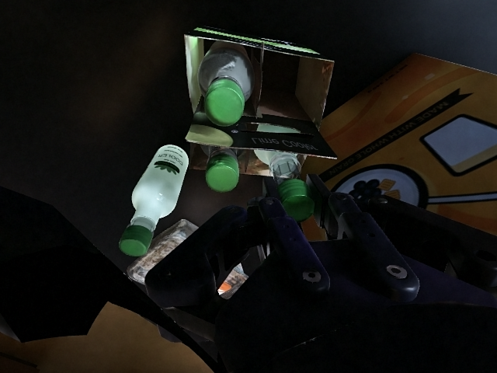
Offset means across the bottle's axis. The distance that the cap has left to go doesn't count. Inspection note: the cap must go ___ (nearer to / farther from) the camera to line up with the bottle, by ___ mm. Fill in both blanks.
Farther from, 3.6 mm
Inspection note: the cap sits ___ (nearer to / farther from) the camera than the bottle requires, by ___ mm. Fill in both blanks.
Nearer to, 3.6 mm
